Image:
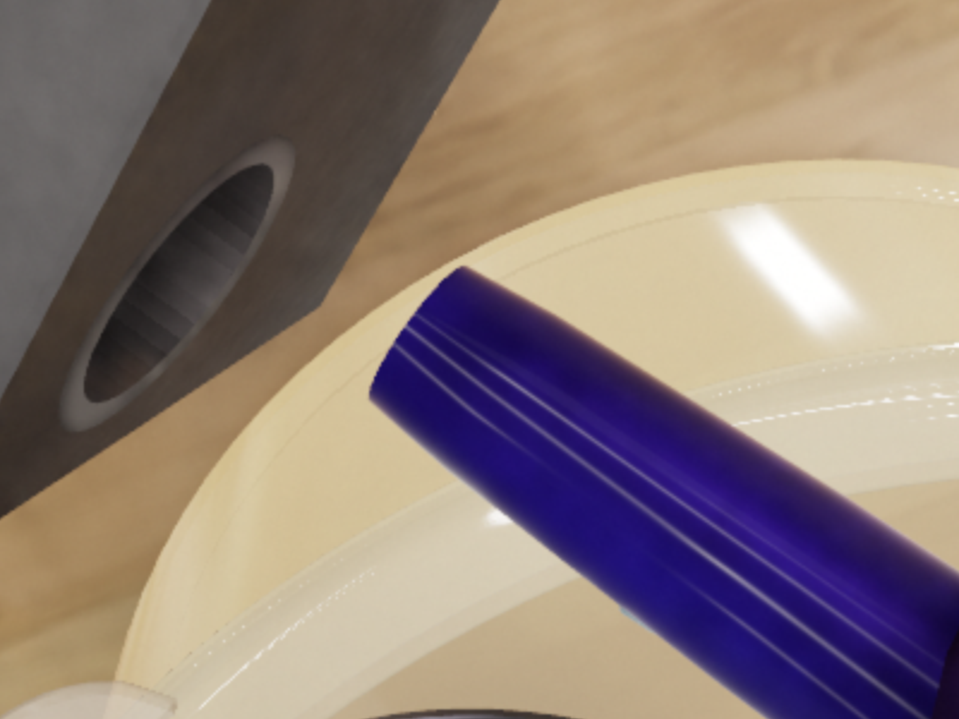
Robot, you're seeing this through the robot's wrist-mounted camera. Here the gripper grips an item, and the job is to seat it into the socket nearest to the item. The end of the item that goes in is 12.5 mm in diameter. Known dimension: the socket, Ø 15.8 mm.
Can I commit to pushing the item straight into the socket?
Not yet. Tilt the item's rear end 3° away from the viewer, pivoting on its leading end. Shift the item 5.3 mm toward the bottom of the picture and 4.7 mm toward the viewer. Then guide it straight in.

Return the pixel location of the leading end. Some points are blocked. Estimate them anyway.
[419, 333]

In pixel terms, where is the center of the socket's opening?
[182, 283]

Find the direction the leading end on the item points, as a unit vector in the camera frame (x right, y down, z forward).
[-0.82, -0.55, 0.15]

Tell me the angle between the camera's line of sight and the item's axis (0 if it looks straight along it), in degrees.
79

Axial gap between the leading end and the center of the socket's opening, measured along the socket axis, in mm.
11.5 mm

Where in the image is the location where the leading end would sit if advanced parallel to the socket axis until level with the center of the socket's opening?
[257, 219]

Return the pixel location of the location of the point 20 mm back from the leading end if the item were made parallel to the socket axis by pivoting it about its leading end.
[708, 539]
